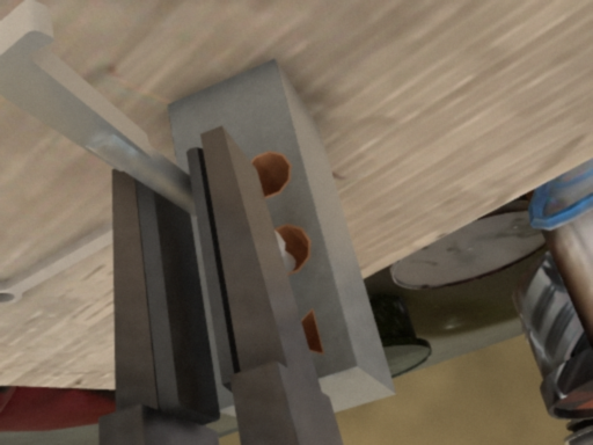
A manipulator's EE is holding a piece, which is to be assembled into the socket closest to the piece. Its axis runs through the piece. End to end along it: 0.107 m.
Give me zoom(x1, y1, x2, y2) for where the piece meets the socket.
zoom(220, 210, 350, 340)
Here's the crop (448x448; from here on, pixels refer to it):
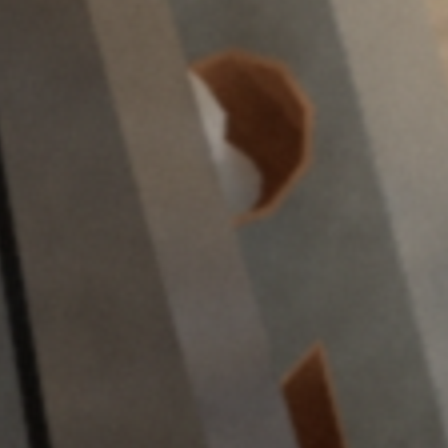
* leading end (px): (231, 186)
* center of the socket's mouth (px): (224, 139)
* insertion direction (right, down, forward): [0.33, 0.37, 0.87]
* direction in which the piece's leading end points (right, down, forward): [0.29, 0.27, 0.92]
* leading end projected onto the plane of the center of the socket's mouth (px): (236, 191)
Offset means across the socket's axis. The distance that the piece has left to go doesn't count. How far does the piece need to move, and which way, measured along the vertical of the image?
4 mm toward the top
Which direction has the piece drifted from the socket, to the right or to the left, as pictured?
It has drifted to the right.
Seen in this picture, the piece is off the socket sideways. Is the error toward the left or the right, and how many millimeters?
Toward the right, 1 mm
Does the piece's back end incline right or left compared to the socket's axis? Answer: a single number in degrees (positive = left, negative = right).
-3
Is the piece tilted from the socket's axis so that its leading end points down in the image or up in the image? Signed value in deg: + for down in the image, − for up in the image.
-6
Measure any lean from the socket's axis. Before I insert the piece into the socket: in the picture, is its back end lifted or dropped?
Dropped
